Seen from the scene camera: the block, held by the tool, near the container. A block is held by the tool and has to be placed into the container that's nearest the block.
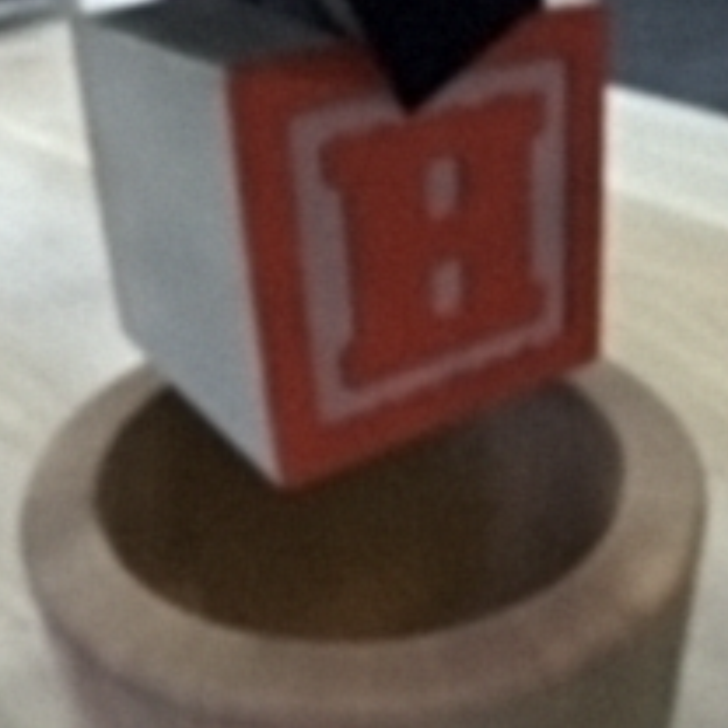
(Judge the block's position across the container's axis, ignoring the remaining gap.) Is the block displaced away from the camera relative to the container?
Yes

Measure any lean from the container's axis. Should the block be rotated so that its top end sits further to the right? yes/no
yes

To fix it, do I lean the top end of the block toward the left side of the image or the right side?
Right side
